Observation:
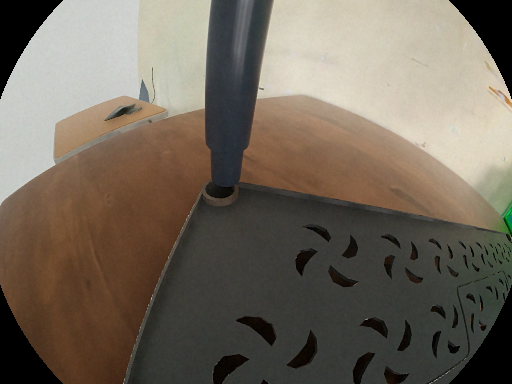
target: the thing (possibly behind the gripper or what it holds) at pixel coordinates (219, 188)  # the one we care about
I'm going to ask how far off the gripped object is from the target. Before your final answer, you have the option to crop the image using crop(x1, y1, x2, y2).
crop(160, 70, 310, 220)
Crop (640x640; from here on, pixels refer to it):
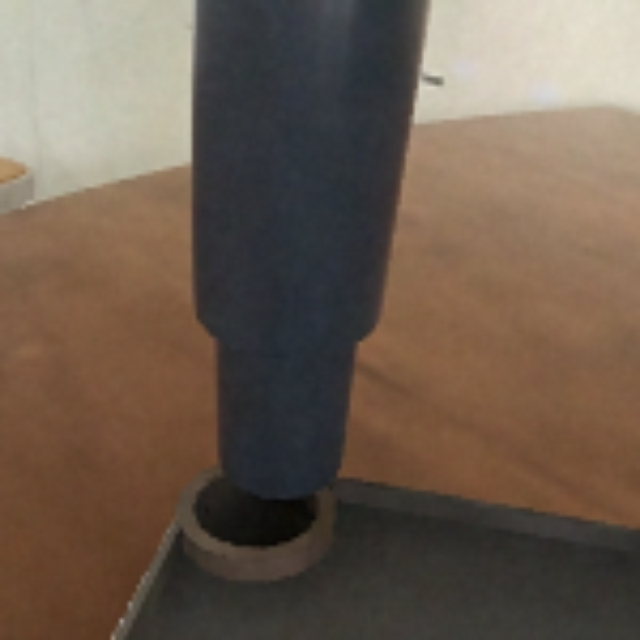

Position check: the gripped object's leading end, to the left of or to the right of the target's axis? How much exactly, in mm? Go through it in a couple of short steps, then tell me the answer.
Lower end at [280, 451], target at [255, 505]
Gap along the axis ≈ 6.4 mm
Pushed straight in, it lands at [279, 501]
Its miss has a component of 24.1 px right
Scale that way ≈ 9.6 px/mm
Offset = 24.1 / 9.6 = 2.5 mm
Final answer: 2.5 mm right

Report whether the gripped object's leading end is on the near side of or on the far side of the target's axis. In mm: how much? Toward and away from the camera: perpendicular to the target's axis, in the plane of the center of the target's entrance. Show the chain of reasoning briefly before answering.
Lower end at [280, 451], target at [255, 505]
Gap along the axis ≈ 6.4 mm
Pushed straight in, it lands at [279, 501]
Its miss has a component of 3.5 px to the far side
Scale that way ≈ 6.21 px/mm
Offset = 3.5 / 6.21 = 0.6 mm
Final answer: 0.6 mm to the far side

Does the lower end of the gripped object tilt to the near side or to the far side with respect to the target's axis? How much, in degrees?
8° to the far side

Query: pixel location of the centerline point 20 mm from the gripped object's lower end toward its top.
[289, 280]

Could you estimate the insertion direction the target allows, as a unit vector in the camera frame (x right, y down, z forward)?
[-0.11, 0.75, 0.65]
